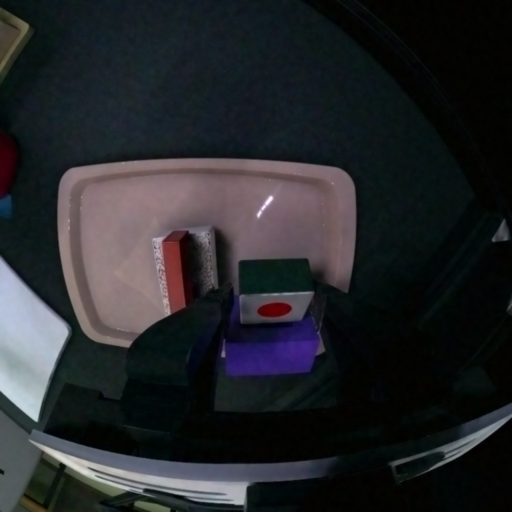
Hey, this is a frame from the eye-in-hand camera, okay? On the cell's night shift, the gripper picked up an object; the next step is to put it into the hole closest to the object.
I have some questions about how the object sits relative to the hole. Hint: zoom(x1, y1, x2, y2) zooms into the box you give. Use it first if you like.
zoom(220, 240, 340, 360)
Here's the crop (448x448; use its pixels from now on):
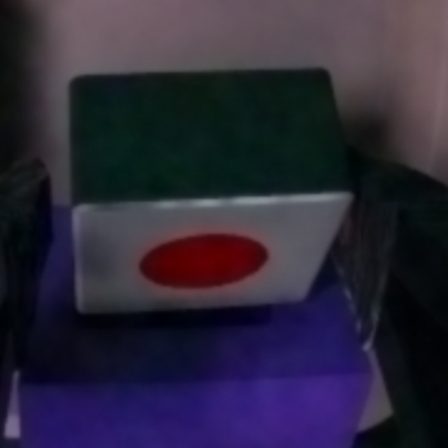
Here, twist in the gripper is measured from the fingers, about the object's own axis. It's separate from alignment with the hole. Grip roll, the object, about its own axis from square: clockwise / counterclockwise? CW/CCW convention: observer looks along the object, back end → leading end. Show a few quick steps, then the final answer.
Across its leading end, its midline runs from x=74, y=259 to x=297, y=247
Square in the fingers, that would run from x=74, y=254 to x=298, y=252
So it's rolled about 3° counterclockwise
So: counterclockwise
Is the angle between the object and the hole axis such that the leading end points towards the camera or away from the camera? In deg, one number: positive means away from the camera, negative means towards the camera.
22
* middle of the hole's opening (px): x=187, y=281
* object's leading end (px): x=187, y=254
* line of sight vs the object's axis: 26 degrees
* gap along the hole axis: 5.7 mm
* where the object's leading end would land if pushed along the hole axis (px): x=184, y=279
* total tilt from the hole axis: 22 degrees
